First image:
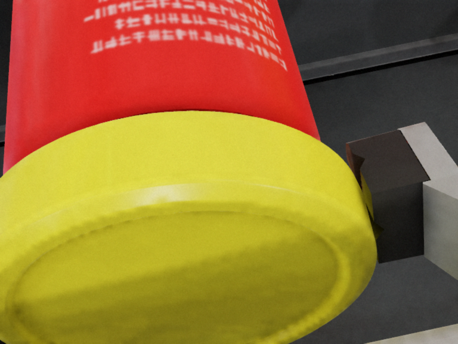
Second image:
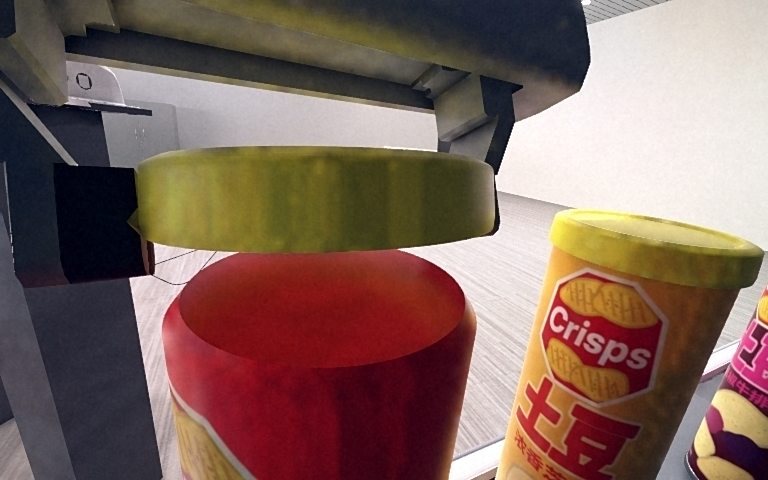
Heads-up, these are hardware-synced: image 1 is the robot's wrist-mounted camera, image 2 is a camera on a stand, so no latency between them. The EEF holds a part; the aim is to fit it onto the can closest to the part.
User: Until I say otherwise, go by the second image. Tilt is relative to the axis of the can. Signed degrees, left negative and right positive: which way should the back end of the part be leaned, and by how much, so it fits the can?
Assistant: +3.3°
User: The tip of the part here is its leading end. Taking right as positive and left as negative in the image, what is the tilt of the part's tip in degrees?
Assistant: 3.3°
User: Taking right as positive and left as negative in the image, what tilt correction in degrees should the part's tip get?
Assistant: -3.3°
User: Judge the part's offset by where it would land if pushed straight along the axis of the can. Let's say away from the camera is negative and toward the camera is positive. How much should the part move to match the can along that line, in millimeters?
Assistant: +4 mm
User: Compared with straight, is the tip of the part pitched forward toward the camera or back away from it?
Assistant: The tip is pitched forward toward the camera.
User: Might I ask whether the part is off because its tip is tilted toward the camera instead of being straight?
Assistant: Yes
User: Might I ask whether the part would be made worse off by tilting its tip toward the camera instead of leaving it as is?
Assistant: Yes
